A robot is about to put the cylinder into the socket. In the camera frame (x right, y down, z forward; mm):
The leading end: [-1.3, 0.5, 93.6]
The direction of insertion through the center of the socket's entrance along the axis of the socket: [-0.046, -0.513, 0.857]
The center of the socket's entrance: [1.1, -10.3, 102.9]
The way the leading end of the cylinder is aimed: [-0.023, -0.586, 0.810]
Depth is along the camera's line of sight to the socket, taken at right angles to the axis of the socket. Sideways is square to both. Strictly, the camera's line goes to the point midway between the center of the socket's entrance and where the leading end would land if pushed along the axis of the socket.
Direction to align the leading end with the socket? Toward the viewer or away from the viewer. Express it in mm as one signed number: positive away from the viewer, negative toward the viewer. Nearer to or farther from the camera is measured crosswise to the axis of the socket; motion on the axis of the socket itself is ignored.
-4

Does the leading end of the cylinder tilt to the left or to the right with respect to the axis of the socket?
right

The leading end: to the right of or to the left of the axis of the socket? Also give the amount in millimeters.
3 mm left

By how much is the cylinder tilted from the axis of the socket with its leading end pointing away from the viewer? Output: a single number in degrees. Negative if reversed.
-5
